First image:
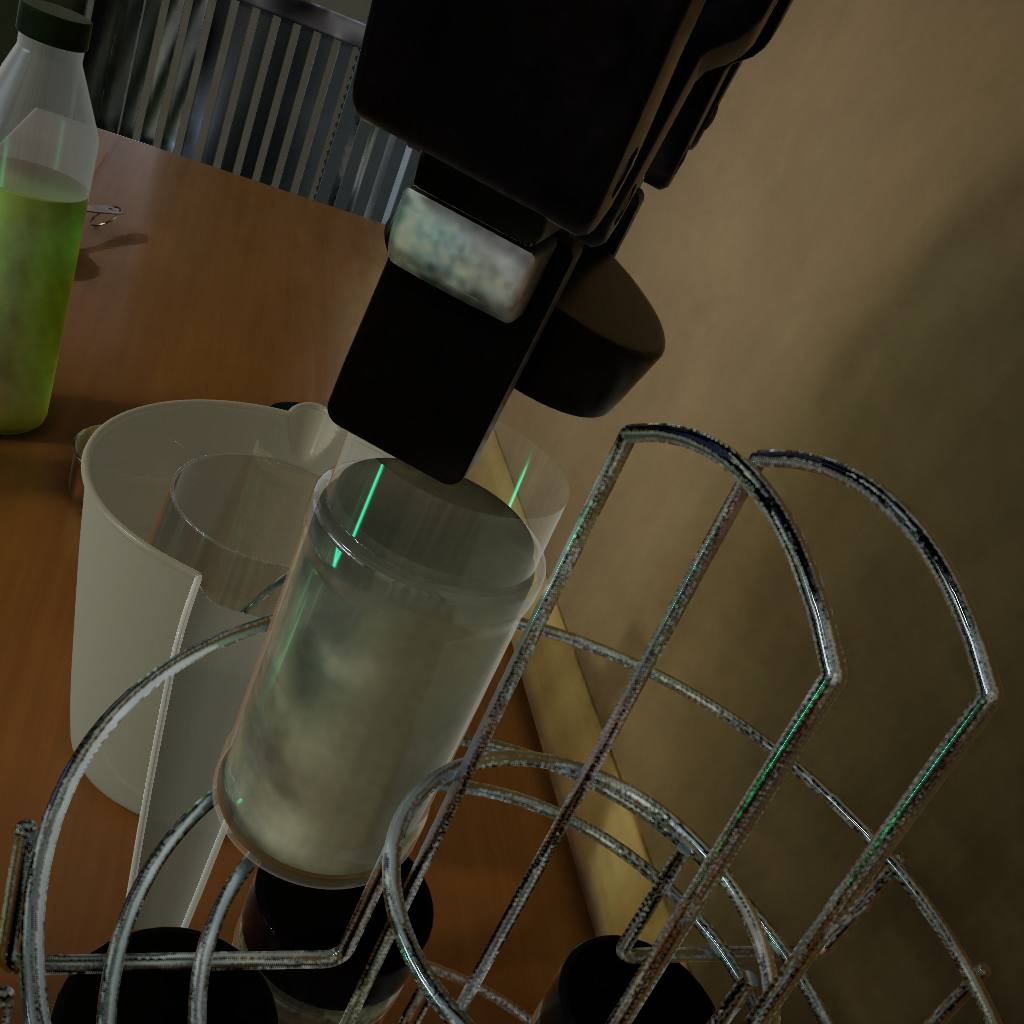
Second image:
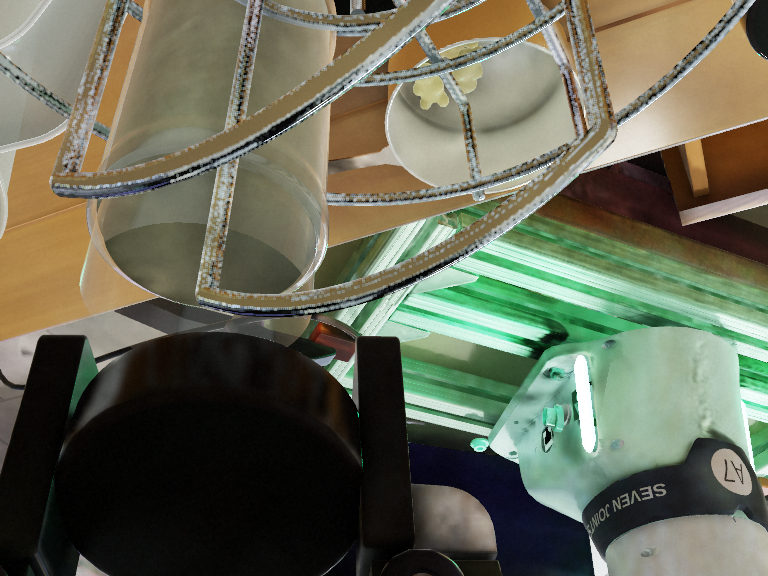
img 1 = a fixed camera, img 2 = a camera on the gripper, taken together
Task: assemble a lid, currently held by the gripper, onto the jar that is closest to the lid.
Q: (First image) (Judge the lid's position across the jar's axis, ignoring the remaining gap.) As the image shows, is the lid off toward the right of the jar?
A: No
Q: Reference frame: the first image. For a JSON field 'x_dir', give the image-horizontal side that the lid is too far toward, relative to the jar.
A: left
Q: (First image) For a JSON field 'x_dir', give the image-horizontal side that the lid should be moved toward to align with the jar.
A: right
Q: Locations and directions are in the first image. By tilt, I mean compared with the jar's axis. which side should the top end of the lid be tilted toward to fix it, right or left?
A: left
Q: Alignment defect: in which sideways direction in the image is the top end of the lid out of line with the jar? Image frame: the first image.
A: Right
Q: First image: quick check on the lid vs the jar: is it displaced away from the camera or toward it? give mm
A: toward the camera, 6.5 mm
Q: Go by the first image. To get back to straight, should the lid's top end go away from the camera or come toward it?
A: Away
